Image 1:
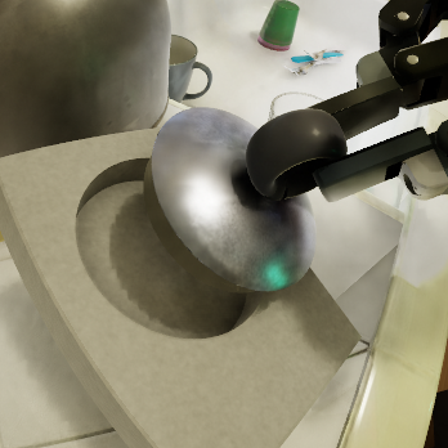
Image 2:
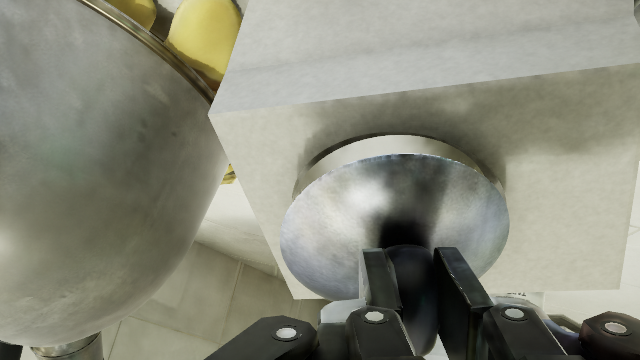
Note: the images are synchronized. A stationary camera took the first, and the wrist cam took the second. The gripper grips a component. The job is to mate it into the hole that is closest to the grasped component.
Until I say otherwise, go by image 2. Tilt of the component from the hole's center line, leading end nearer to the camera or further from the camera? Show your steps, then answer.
If it were straight, the component would be seen about 48° from end-on
It's seen about 46° from end-on
Its back end leans 48 - 46 = 2° nearer to the camera, so its leading end points further from the camera
Answer: Further
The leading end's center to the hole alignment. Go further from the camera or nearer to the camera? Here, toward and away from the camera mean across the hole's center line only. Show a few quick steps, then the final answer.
Image 2: leading end at (389, 213), hole at (396, 213)
Image 1: leading end at (225, 206), hole at (180, 236)
Let g be the gap along the axis, d the offset away from image 2's camera, and s the offset to the right in image 2
s ≈ -2.4 mm
In image 2 it looks 0.1 mm out along the axis: 0.74 g + 0.67 d = 0.1
In image 1 it looks 19.1 mm out along the axis: 0.67 g - 0.61 d - 0.43 s = 19.1
Solving: g = 13.5 mm, d = -14.8 mm
Answer: Further
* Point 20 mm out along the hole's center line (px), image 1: (204, 204)
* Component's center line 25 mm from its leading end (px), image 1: (269, 173)
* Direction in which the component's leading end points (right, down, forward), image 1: [-0.72, 0.35, 0.60]
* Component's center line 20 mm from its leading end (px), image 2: (396, 258)
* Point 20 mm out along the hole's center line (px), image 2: (393, 255)
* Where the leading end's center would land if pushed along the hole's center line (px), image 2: (391, 185)
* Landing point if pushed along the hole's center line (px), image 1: (208, 226)
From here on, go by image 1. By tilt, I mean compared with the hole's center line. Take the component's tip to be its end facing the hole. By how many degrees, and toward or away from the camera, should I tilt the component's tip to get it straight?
3 degrees, toward the camera.
